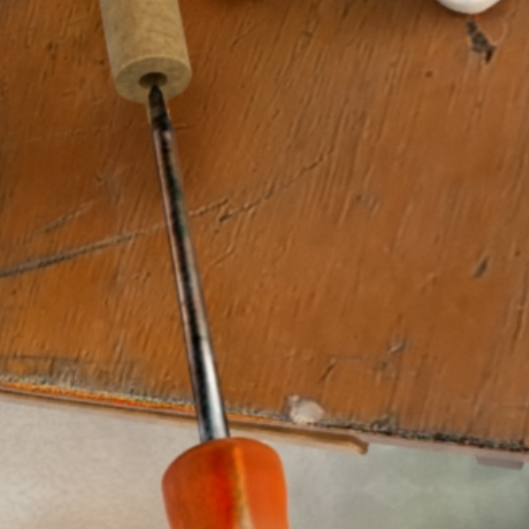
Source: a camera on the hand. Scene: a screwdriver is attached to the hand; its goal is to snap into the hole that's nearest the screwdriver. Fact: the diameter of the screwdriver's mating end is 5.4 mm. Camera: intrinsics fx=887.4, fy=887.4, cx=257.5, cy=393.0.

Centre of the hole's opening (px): [153, 80]
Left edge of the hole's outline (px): [138, 83]
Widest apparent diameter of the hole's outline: 29 px
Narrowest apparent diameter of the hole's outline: 17 px
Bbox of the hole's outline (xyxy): [138, 71, 167, 89]
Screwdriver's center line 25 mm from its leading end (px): [166, 155]
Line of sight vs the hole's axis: 57°
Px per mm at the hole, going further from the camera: 2.4
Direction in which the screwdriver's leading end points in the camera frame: [-0.17, -0.81, 0.56]
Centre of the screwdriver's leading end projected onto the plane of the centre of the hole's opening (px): [153, 81]

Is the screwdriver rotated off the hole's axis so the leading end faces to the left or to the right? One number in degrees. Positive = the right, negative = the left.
0

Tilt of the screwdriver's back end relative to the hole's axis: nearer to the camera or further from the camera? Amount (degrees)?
21° nearer

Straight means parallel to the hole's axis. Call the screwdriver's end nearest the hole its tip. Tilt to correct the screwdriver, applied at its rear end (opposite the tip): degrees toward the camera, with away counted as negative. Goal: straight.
-21°

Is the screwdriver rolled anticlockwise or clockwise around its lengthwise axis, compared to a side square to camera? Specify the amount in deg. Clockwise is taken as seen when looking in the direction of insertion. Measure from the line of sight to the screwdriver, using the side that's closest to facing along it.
Can't tell exactly from this view: somewhere between 2° anticlockwise and 31° anticlockwise. I'd look again from closer, or from another side.
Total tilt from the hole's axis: 21°
